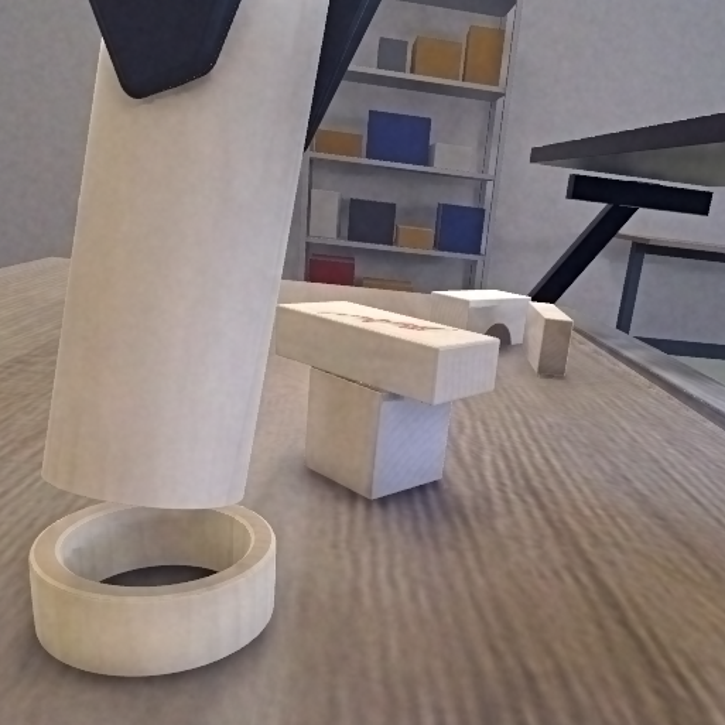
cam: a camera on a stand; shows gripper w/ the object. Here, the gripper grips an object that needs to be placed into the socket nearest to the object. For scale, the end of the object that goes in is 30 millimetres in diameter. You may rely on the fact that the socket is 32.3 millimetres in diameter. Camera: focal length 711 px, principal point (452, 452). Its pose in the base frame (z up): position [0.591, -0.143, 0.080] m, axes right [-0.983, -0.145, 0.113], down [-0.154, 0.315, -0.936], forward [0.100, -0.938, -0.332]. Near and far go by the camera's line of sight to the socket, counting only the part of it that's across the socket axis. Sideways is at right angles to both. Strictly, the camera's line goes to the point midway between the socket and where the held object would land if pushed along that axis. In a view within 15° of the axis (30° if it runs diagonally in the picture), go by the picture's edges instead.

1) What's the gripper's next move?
Swing the object's top 9° to the left and 10° toward the viewer, pivoting on its bottom. Move the object 2 mm to the right and 13 mm away from the viewer. Then push it straight in.

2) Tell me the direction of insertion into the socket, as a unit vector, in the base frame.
[0.00, 0.00, -1.00]

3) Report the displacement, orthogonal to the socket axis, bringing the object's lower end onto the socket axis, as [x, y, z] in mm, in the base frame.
[5.2, -12.2, 0.0]

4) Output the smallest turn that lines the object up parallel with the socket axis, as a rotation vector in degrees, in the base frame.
[-13, 3, 0]

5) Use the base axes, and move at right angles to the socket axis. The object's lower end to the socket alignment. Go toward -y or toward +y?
-y
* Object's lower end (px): (147, 483)
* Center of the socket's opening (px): (160, 537)
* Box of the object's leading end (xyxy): [41, 462, 243, 509]
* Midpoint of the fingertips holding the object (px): (233, 130)
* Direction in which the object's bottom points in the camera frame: [-0.20, 0.97, 0.11]
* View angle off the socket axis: 63°
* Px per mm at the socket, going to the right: 5.8
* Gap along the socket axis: 16 mm
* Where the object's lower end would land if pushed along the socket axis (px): (150, 573)
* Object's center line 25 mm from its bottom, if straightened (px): (142, 329)
